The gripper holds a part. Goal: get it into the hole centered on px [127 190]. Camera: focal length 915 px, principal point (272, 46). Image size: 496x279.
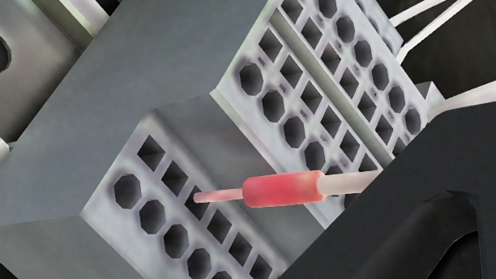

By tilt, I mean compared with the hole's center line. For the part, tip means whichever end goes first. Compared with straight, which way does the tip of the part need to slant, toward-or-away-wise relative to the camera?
Away from the camera

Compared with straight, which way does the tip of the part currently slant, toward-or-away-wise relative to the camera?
Toward the camera

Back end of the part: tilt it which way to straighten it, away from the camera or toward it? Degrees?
Toward the camera, 4°

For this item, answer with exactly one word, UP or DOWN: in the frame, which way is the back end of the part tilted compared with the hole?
UP

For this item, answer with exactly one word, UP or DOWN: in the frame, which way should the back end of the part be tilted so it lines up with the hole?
DOWN

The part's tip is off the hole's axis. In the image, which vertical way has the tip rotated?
Down

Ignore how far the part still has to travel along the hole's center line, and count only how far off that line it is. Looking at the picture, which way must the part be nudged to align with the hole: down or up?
Up

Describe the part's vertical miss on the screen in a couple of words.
Too far down

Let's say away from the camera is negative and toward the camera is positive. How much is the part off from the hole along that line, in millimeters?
-10 mm
